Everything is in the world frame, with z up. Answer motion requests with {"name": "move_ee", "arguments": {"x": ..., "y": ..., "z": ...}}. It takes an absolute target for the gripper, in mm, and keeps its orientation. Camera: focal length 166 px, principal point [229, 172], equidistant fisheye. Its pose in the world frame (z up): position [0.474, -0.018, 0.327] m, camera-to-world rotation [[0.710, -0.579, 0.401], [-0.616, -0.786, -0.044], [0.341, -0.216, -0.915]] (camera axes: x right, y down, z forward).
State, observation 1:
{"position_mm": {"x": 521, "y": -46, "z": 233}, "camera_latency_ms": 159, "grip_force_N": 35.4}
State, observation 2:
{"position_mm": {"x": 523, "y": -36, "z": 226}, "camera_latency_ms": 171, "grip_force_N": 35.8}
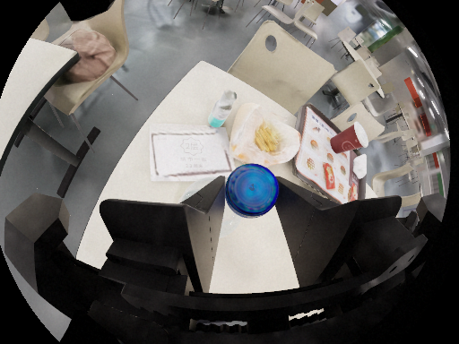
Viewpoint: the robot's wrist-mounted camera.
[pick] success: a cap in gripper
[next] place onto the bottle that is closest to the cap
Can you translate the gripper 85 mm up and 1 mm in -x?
{"name": "move_ee", "arguments": {"x": 522, "y": -36, "z": 311}}
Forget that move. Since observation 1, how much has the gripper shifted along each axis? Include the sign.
{"x": 2, "y": 10, "z": -7}
